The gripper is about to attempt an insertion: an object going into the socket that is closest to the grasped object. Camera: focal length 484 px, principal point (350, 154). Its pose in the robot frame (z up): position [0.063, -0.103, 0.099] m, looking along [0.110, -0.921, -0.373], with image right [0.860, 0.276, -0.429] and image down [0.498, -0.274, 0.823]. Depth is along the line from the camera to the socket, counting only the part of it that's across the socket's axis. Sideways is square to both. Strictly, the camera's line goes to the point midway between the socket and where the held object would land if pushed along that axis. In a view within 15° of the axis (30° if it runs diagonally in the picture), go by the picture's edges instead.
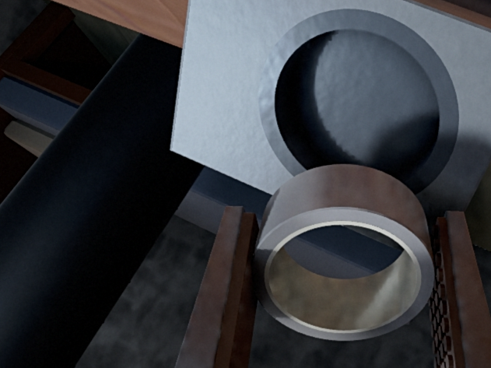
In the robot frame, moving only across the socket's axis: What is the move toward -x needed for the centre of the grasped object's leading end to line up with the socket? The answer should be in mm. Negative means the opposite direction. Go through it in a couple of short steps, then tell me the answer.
Move to the right ≈ -15.7 mm, along [0.99, 0.10, 0.11]
Move away from the viewer ≈ -26.0 mm, along [0.01, -0.79, 0.62]
x: -15.7 × 0.99 + -26.0 × 0.01 = -15.8 mm
=> 15.8
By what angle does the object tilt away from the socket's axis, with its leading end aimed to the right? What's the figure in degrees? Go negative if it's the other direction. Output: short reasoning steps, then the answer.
Leading end at (344, 232)
10 mm back along its center line: (343, 257)
If it were straight, that would be at (332, 253)
The difference has a component of 11.5 px to the right
At about 3.84 px/mm, that's 11.5 / 3.84 = 3.0 mm
Its rear end leans asin(3.0 / 10) = 17° that way, so its leading end points to the left
=> -17
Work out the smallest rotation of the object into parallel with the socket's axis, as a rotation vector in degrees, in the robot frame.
[2, -14, 11]
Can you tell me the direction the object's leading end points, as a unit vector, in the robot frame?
[-0.16, -0.64, -0.75]
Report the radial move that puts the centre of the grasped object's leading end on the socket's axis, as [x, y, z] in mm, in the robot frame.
[-15.8, 19.0, -17.7]
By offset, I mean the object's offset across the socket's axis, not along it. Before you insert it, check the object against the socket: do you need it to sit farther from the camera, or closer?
Closer
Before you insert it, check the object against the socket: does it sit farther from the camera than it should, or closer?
Farther
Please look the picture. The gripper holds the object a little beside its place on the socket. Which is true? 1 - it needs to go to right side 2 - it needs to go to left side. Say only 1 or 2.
2
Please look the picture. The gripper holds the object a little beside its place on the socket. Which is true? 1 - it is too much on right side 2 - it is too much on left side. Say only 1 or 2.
1
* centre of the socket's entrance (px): (353, 116)
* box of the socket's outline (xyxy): [274, 29, 439, 191]
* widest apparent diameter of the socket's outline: 172 px
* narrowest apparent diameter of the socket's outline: 155 px
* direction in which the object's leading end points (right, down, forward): [0.01, -0.53, 0.85]
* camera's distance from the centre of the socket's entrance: 13.2 cm
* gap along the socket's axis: 11.1 mm
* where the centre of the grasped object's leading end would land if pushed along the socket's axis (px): (355, 212)
